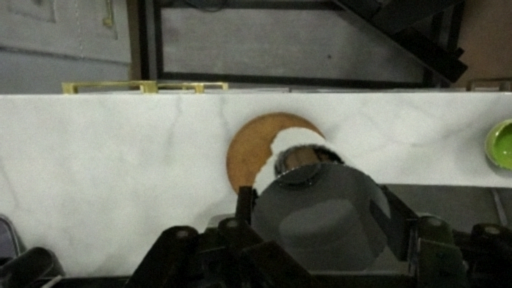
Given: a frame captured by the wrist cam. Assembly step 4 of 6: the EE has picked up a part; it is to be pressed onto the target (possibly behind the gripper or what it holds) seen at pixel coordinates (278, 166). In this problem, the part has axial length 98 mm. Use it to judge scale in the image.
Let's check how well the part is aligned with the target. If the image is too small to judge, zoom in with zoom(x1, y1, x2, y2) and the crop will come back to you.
zoom(180, 0, 440, 260)
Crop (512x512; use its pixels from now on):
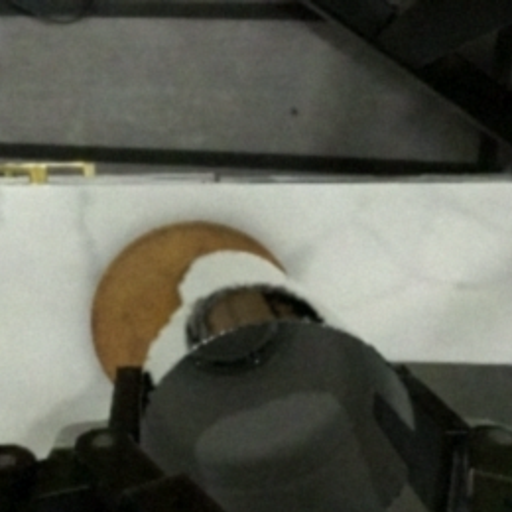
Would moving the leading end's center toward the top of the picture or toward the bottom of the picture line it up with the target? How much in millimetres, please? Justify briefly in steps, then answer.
Leading end at (224, 313), target at (193, 328)
Gap along the axis ≈ 35.1 mm
Pushed straight on, it lands at (224, 295)
Its miss has a component of 33.8 px toward the top of the picture
Scale that way ≈ 2.08 px/mm
Offset = 33.8 / 2.08 = 16.2 mm
=> down, 16.2 mm
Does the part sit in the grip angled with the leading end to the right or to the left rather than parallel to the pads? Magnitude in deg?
right, 1°
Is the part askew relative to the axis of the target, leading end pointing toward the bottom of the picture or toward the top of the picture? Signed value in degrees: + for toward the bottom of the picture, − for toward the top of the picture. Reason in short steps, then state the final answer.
Leading end at (224, 313)
50 mm back along its center line: (244, 366)
If it were straight, that would be at (225, 351)
The difference has a component of 14.6 px toward the bottom of the picture
At about 2.99 px/mm, that's 14.6 / 2.99 = 4.9 mm
Its tail end leans asin(4.9 / 50) = 6° that way, so its leading end points toward the top of the picture
=> -6
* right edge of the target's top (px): (301, 331)
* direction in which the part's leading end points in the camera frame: [0.00, -0.29, 0.96]
